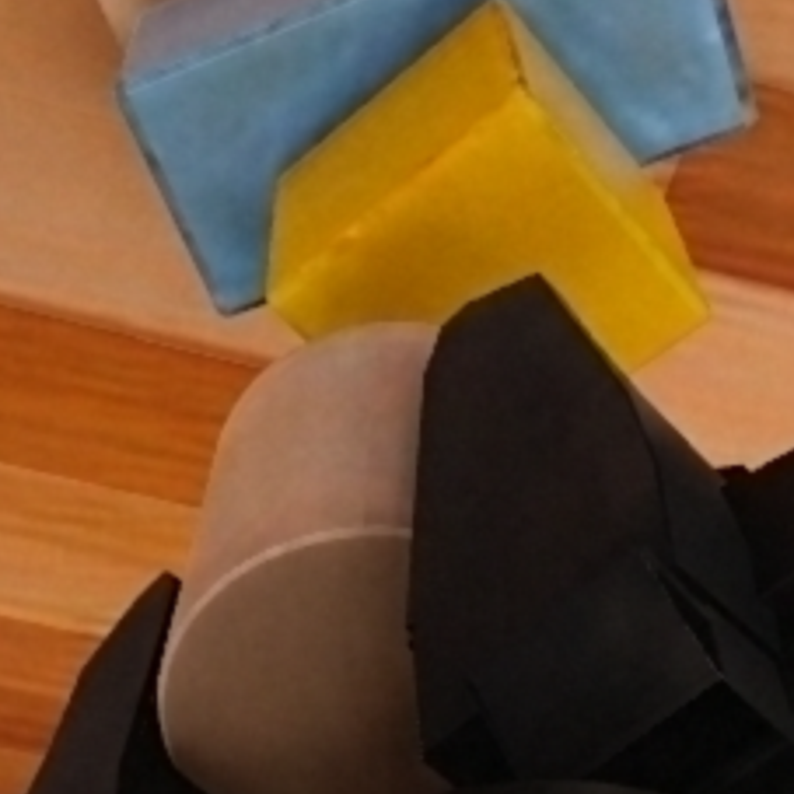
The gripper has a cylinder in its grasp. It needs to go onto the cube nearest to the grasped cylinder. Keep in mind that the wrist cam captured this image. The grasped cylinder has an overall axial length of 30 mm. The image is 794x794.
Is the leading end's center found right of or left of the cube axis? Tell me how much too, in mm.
left, 9.2 mm
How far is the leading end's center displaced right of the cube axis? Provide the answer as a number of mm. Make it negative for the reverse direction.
-9.2
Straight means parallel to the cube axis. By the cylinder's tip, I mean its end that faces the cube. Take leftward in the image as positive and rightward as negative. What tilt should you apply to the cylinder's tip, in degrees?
2°
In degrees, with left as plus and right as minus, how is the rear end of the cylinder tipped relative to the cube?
+2°
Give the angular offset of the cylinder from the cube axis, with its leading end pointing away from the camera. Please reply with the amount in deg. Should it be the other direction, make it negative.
2
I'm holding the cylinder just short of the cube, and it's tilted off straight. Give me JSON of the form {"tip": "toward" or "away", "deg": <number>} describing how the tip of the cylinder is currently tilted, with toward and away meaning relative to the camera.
{"tip": "away", "deg": 2}
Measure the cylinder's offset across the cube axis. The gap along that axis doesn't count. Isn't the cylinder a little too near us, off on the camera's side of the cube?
No
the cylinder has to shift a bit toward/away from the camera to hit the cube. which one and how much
toward, 3.6 mm
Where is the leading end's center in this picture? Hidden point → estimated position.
x=396, y=483
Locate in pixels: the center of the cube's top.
x=489, y=311
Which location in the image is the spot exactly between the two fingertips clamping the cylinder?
x=407, y=551
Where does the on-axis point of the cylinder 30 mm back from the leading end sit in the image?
x=388, y=720
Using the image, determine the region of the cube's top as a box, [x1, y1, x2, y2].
[259, 86, 719, 503]
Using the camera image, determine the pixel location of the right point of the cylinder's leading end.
x=581, y=468
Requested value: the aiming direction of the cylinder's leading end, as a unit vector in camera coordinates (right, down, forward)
[0.08, -0.52, 0.85]
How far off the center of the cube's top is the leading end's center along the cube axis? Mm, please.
21.4 mm
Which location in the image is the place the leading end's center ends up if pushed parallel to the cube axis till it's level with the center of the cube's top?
x=391, y=358
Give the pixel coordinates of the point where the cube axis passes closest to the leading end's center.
x=508, y=433
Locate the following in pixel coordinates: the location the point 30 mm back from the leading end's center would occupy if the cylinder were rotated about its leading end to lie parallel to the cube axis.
x=407, y=734
